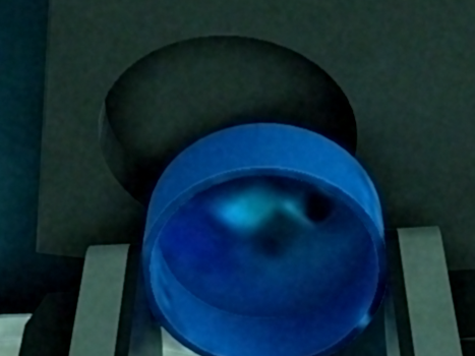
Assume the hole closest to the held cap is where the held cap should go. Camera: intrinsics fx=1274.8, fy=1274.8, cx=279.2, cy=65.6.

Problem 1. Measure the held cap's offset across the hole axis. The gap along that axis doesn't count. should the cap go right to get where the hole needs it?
no
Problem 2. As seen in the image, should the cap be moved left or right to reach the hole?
Left
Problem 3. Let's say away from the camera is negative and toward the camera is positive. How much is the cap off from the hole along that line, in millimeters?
-9.7 mm
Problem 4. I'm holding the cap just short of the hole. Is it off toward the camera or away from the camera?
It's off away from the camera.
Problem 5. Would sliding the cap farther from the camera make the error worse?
Yes
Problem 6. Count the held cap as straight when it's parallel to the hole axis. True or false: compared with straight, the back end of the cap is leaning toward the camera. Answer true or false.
true
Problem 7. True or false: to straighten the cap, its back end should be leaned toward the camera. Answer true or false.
false
